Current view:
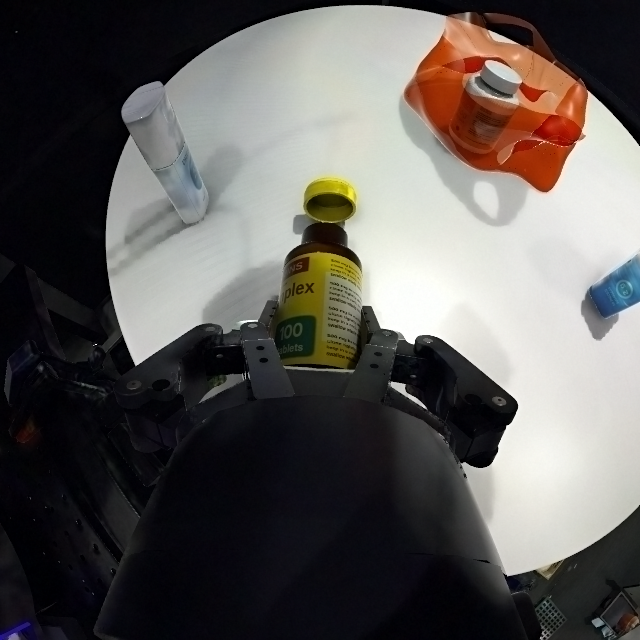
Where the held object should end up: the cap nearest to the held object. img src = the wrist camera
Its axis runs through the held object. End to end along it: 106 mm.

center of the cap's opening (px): (329, 208)
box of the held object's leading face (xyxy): [301, 222, 347, 252]
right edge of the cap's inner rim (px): (353, 209)
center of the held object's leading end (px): (324, 238)

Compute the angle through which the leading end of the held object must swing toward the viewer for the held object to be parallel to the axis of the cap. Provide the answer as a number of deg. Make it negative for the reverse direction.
11
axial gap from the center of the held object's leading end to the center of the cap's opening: 32.5 mm

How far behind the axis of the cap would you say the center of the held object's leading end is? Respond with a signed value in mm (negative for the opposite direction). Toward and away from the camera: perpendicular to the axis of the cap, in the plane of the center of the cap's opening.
-9.6

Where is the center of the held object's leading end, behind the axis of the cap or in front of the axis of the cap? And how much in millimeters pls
9.6 mm in front
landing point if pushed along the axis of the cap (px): (327, 200)
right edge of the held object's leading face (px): (347, 239)
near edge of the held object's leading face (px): (325, 222)
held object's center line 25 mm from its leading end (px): (322, 267)
